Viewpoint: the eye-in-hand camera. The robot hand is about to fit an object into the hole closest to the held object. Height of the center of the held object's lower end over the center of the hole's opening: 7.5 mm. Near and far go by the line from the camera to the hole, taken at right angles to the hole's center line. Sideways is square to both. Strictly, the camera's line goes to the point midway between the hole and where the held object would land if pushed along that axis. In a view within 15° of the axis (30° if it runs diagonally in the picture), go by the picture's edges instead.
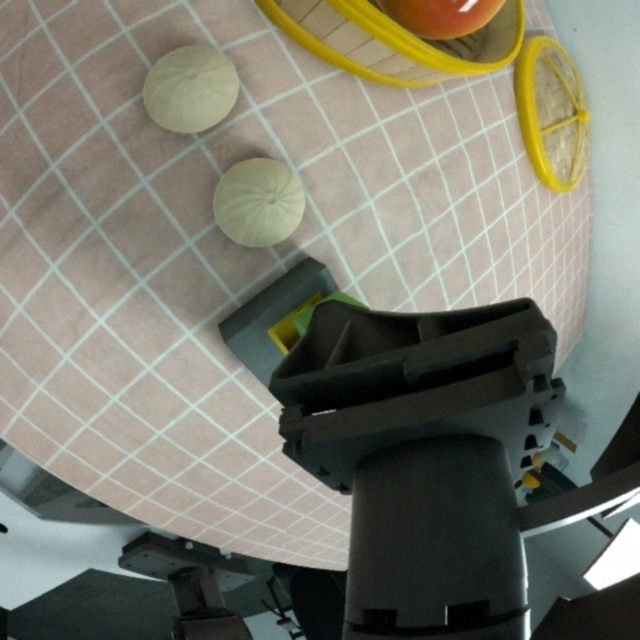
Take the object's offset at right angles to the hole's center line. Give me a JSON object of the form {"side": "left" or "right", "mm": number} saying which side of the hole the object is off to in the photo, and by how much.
{"side": "right", "mm": 11.2}
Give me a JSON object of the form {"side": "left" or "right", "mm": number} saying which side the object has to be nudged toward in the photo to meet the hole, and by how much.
{"side": "left", "mm": 11.2}
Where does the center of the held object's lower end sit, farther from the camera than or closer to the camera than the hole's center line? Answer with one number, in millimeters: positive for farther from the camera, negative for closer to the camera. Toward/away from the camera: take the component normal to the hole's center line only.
-1.2
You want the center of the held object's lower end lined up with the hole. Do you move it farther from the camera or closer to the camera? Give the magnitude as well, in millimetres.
1.2 mm farther
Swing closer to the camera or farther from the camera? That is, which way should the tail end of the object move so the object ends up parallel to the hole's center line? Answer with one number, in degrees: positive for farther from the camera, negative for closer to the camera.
0
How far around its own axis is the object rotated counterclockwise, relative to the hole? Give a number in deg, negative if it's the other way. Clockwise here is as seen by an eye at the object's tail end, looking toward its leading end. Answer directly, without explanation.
-9
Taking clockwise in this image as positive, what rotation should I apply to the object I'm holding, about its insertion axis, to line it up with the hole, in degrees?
-9°
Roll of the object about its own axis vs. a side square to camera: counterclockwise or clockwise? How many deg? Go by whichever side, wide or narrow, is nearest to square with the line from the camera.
21 degrees clockwise
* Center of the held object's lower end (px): [324, 324]
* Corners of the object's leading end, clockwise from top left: [291, 317], [338, 289], [353, 331], [310, 357]
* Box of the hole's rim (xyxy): [272, 297, 340, 366]
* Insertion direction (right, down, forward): [-0.42, -0.39, 0.82]
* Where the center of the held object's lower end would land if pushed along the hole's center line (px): [319, 320]
